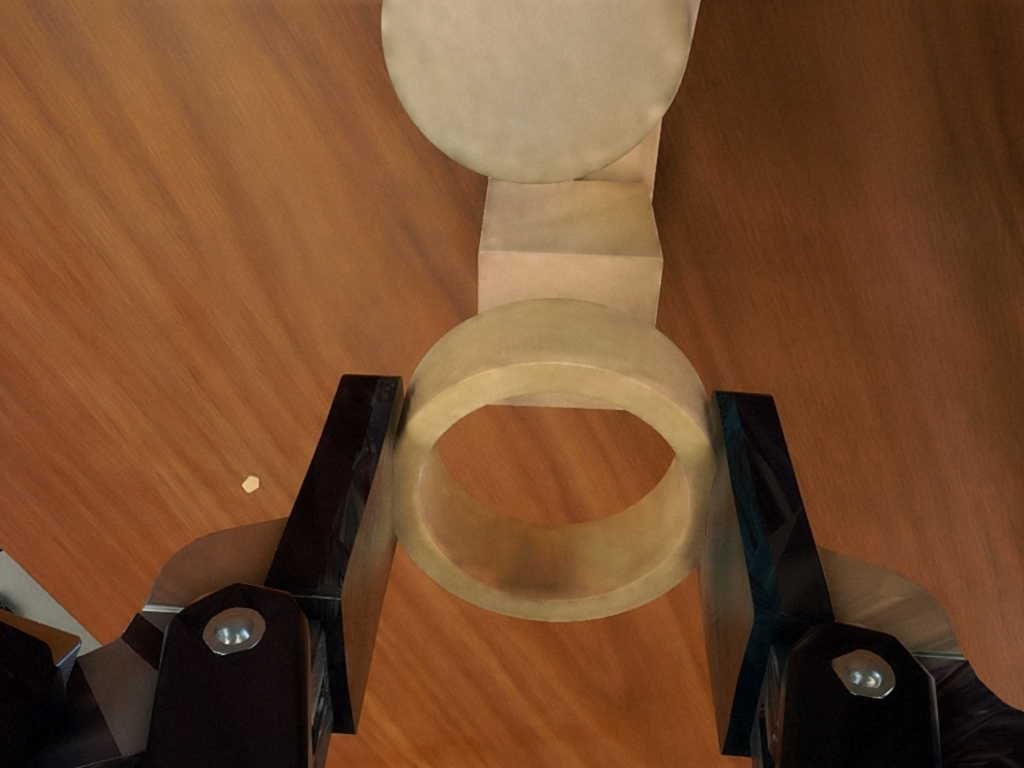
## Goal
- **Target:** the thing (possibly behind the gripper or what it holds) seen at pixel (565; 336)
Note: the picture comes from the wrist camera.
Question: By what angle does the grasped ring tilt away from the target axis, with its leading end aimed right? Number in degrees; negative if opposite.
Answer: 1

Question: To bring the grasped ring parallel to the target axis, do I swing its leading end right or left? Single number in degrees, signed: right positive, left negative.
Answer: -1

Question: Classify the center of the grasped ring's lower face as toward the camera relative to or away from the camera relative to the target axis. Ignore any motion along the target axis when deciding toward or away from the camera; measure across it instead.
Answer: toward

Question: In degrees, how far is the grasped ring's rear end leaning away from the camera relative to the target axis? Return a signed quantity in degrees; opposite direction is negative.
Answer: 0

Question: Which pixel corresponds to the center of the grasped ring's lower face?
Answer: (555, 429)

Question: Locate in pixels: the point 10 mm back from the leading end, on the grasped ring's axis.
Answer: (553, 478)

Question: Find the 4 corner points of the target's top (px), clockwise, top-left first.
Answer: (476, 251), (665, 258), (646, 412), (476, 406)

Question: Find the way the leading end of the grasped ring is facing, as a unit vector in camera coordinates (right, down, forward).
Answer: [0.06, -0.56, 0.83]

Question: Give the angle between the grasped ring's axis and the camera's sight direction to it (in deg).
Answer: 37

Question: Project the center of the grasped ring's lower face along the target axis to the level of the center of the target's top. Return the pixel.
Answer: (555, 319)

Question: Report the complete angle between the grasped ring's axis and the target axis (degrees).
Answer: 1
